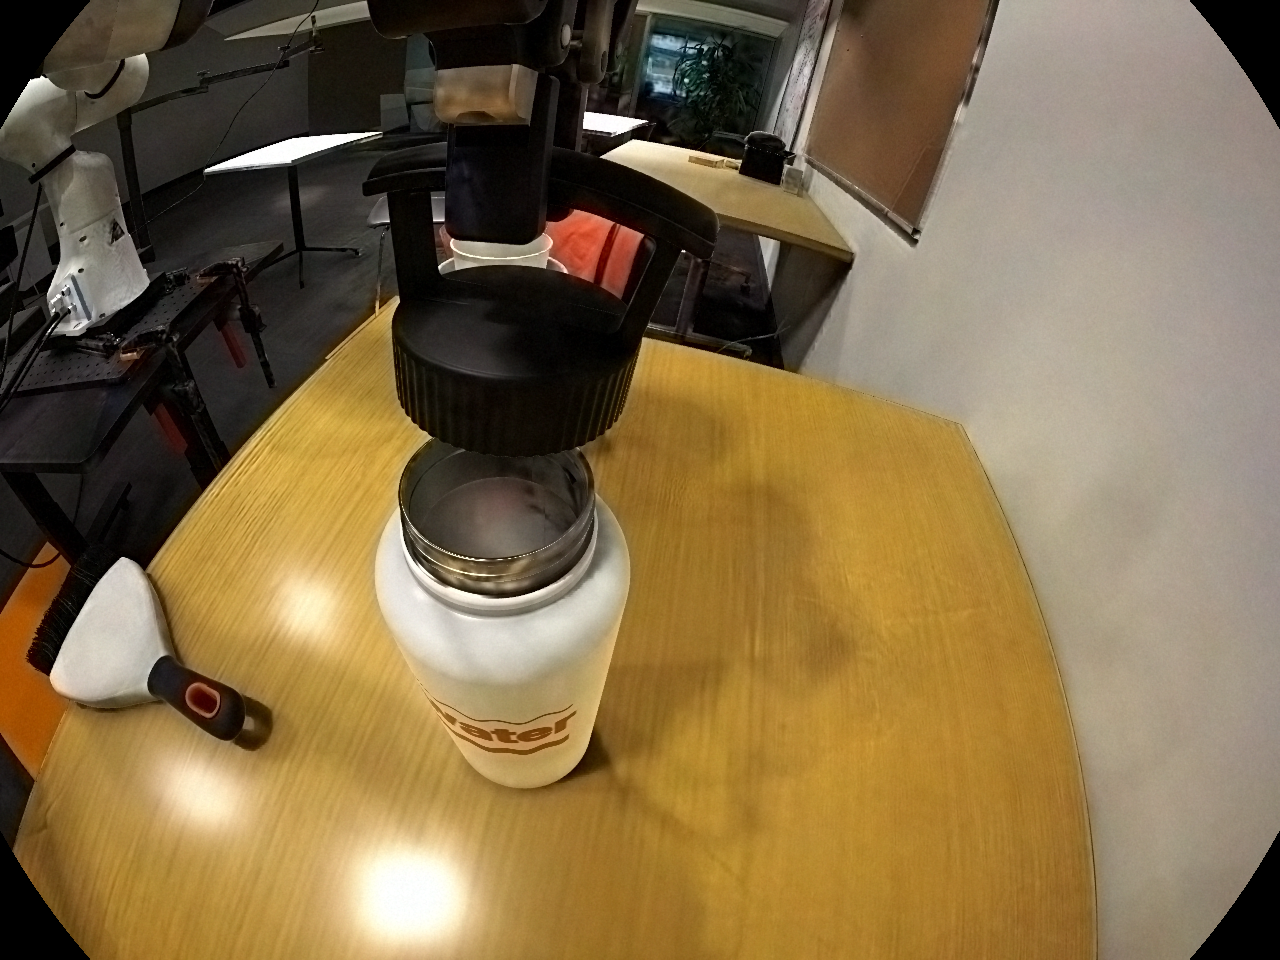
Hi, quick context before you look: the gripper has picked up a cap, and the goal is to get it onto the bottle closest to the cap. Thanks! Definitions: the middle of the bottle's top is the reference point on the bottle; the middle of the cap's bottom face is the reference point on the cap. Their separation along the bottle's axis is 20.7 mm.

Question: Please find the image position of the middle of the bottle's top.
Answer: (495, 479)
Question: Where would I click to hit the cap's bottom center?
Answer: (512, 380)
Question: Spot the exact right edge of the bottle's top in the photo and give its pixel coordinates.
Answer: (594, 474)
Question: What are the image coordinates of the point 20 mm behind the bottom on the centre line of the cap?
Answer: (517, 320)
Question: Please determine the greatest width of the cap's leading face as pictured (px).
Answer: 229 px
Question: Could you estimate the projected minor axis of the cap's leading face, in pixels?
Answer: 134 px
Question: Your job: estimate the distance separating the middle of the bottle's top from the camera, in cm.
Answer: 14.8 cm
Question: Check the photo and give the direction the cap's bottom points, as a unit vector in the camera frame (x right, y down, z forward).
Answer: [-0.22, 0.69, 0.68]
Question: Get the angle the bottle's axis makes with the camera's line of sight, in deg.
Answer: 45°
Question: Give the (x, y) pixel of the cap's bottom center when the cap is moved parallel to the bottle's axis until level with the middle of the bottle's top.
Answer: (512, 433)
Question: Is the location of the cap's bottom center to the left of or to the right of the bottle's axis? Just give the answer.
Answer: Right
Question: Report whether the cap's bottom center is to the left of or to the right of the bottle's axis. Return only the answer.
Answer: Right
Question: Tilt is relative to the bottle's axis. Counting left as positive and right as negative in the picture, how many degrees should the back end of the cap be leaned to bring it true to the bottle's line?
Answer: 4°
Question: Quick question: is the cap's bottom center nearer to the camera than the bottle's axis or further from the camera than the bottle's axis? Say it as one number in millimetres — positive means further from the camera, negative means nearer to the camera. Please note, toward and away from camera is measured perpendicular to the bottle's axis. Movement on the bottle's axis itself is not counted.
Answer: 20.1
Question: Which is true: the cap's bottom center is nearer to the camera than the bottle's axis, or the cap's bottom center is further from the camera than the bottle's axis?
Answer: Further
